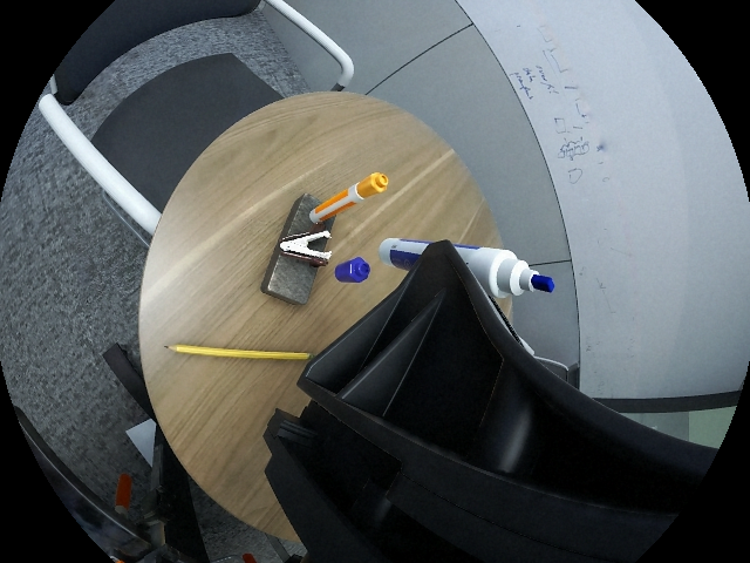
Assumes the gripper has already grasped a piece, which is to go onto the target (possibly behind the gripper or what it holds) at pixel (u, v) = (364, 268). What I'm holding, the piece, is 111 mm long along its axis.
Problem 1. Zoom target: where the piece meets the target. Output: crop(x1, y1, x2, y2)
crop(330, 170, 460, 300)
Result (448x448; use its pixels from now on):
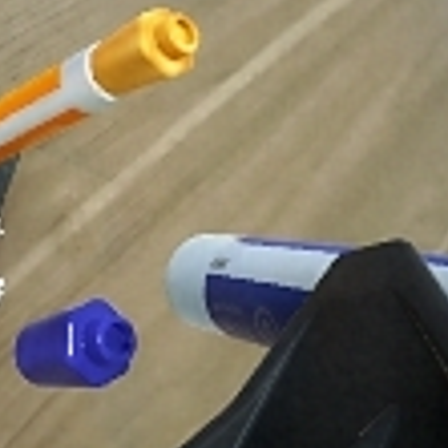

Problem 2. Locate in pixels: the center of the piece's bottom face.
(206, 281)

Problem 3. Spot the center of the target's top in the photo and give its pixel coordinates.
(118, 339)

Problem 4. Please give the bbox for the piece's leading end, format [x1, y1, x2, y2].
[164, 234, 247, 327]

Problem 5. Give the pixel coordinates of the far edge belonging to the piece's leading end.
(247, 276)

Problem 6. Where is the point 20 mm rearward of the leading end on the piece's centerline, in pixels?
(261, 291)

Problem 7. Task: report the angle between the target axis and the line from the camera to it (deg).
39.9

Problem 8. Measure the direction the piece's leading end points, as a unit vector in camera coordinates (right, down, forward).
[-0.40, -0.18, 0.90]

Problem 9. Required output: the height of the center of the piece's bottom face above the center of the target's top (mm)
30.5

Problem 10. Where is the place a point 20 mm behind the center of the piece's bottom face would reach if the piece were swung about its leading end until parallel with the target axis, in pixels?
(288, 262)

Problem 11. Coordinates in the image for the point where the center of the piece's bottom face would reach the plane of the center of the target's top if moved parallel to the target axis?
(105, 305)

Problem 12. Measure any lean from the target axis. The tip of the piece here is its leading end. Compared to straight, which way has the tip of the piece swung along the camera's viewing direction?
Away from the camera

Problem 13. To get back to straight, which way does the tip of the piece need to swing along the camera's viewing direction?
Toward the camera

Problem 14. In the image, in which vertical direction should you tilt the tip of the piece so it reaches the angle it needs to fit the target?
Down

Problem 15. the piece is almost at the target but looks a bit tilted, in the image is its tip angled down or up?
its tip is angled up.

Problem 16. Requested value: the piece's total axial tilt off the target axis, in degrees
23.1
